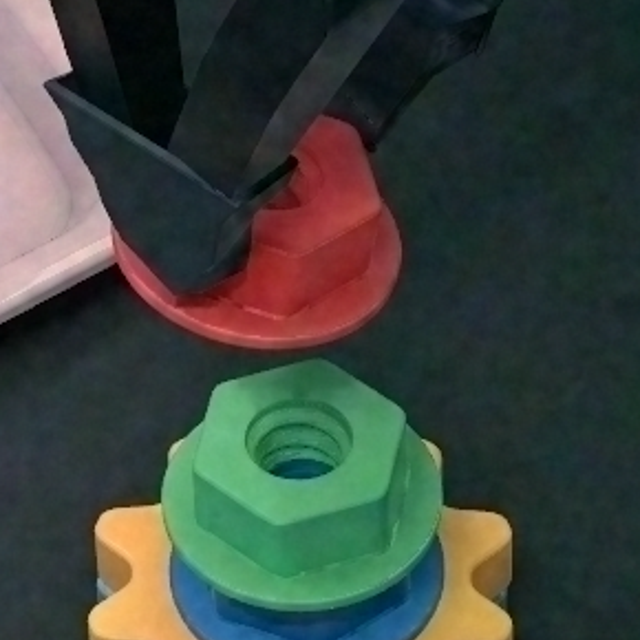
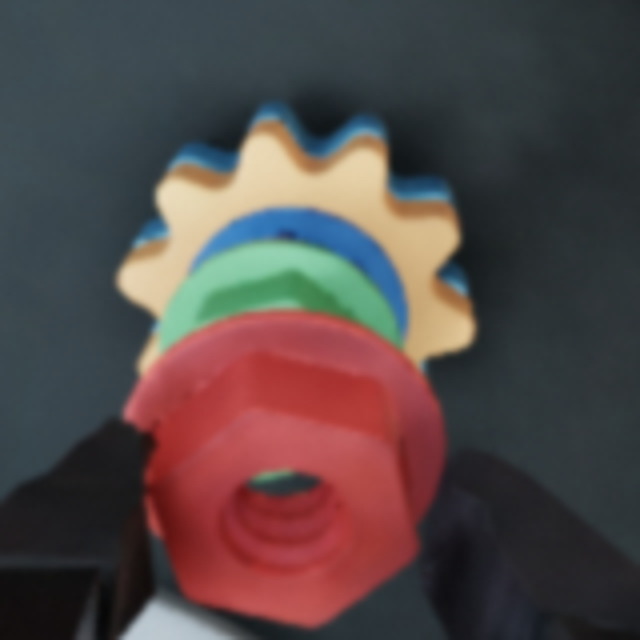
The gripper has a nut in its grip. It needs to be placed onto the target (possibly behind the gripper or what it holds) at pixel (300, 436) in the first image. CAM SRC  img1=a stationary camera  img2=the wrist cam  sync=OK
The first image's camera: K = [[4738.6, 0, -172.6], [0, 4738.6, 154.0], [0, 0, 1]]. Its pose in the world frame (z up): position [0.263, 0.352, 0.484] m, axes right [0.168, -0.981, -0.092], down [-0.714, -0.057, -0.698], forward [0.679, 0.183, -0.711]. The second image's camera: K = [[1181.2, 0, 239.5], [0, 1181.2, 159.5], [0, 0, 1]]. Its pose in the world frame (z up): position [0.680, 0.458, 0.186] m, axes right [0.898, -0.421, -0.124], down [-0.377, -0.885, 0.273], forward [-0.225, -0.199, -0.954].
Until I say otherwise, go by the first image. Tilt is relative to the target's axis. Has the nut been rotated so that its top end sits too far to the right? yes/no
yes

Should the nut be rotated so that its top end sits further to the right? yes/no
no

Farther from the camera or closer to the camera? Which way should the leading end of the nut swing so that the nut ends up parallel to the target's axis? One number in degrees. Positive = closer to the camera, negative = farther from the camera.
-2

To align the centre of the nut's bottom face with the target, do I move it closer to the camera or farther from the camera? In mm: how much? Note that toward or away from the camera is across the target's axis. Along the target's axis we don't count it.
Closer, 7.2 mm

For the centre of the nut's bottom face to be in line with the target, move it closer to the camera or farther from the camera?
Closer

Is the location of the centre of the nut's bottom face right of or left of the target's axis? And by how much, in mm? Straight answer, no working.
Left, 4.6 mm

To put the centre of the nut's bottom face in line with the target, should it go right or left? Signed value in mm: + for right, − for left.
4.6
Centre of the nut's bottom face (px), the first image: (254, 246)
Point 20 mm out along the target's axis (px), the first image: (296, 325)
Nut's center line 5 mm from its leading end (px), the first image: (260, 216)
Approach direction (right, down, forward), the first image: [0.09, 0.70, 0.71]
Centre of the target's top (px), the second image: (272, 395)
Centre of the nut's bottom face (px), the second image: (282, 445)
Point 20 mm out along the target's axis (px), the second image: (255, 476)
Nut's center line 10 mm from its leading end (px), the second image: (284, 507)
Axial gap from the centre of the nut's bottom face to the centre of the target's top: 26.3 mm
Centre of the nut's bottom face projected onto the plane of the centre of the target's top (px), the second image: (300, 341)
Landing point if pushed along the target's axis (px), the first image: (260, 393)

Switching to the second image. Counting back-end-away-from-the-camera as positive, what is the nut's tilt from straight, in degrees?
6 degrees

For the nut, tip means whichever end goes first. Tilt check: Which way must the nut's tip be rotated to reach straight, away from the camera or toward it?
The tip must be rotated 6° away from the camera.
